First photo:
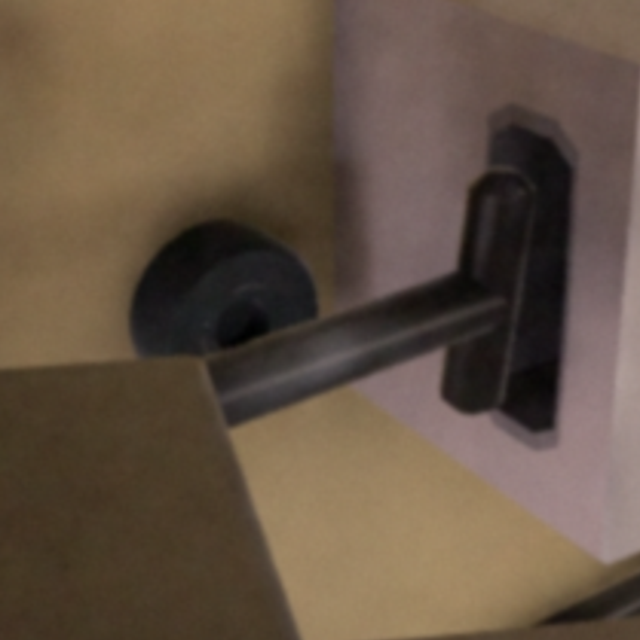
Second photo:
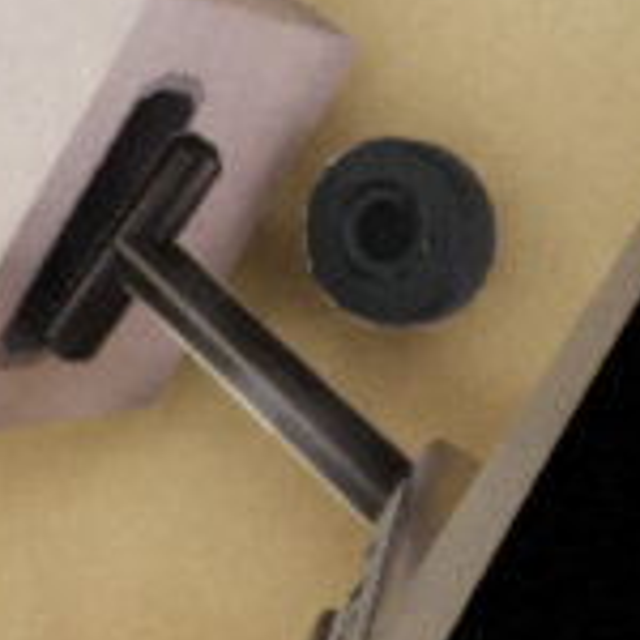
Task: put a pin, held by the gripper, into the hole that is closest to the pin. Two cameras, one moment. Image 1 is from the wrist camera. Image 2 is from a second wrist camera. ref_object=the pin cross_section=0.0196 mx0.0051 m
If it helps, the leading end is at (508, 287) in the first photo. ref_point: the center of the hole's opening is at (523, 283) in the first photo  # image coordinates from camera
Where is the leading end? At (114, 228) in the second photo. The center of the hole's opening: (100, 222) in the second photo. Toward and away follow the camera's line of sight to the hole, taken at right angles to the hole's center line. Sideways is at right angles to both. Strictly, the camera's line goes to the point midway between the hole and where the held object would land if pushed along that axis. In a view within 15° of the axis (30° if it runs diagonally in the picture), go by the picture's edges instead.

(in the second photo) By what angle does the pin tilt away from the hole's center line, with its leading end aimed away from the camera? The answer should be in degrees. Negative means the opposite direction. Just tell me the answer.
6.1

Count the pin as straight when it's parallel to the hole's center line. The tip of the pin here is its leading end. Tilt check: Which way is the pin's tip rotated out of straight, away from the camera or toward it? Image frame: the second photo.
The tip is rotated 6.1° away from the camera.

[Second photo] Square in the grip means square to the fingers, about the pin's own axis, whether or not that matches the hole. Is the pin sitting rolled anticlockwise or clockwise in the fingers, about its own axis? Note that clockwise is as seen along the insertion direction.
Clockwise

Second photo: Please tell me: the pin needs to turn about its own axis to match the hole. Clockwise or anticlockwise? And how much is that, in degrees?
6.2° anticlockwise

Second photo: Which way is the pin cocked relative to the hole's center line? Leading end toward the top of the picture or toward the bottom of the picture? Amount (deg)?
3.2° up

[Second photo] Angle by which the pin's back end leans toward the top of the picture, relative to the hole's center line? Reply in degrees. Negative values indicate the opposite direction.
-3.2

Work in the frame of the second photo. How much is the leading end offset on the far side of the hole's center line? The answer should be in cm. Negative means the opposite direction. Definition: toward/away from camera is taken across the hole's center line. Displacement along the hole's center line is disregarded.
0.03

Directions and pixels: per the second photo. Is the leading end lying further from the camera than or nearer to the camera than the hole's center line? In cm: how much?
0.03 cm further
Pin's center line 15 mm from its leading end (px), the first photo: (353, 343)
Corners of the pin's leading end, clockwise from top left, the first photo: (505, 155), (550, 177), (511, 411), (470, 385)
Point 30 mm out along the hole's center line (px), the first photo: (163, 389)
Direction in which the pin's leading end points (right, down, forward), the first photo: [0.80, -0.27, 0.54]
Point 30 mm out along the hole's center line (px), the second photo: (404, 476)
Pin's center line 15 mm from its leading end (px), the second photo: (243, 352)
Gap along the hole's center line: 0.11 cm
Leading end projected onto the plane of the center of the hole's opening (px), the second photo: (104, 220)
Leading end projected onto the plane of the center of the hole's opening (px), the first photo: (520, 283)

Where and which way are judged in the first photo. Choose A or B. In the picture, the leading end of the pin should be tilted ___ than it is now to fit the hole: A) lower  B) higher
A

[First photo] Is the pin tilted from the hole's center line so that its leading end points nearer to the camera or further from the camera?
Further

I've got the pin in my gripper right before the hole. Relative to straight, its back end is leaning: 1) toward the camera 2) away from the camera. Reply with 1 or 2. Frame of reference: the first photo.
1
